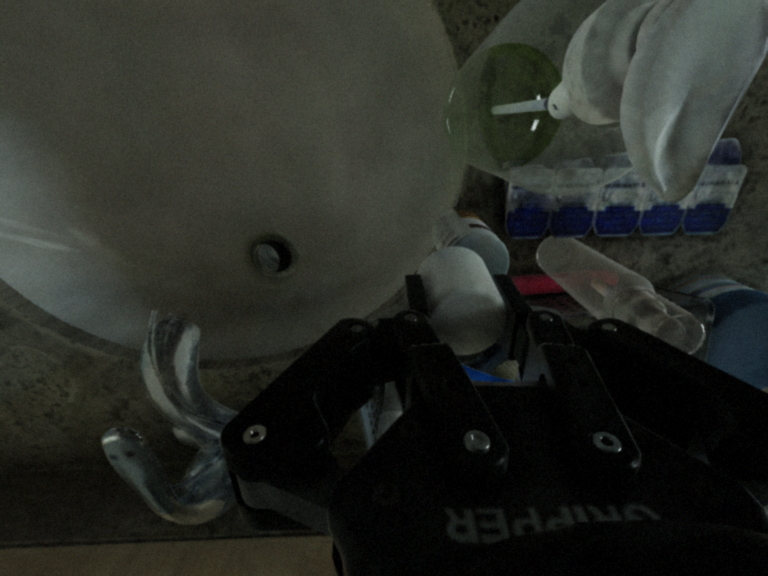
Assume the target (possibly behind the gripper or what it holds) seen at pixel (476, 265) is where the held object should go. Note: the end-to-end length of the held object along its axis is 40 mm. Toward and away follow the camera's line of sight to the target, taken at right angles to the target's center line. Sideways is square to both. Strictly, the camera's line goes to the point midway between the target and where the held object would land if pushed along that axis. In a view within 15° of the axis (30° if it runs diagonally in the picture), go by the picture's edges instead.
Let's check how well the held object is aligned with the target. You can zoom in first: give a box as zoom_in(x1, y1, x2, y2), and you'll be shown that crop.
zoom_in(350, 160, 580, 390)
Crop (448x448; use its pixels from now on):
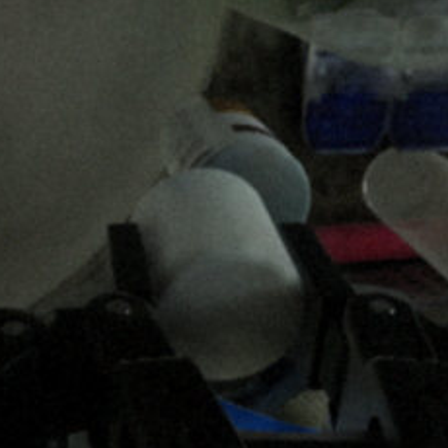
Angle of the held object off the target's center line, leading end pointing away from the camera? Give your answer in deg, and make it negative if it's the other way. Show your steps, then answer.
Leading end at (197, 230)
30 mm back along its center line: (216, 294)
If it were straight, that would be at (214, 280)
The difference has a component of 13.6 px farther from the camera
At about 4.19 px/mm, that's 13.6 / 4.19 = 3.2 mm
Its rear end leans asin(3.2 / 30) = 6° that way, so its leading end points closer to the camera
So: -6
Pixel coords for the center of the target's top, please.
(246, 205)
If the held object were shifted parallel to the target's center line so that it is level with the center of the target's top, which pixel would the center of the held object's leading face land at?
(190, 210)
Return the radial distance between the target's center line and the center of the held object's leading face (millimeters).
15.1 mm
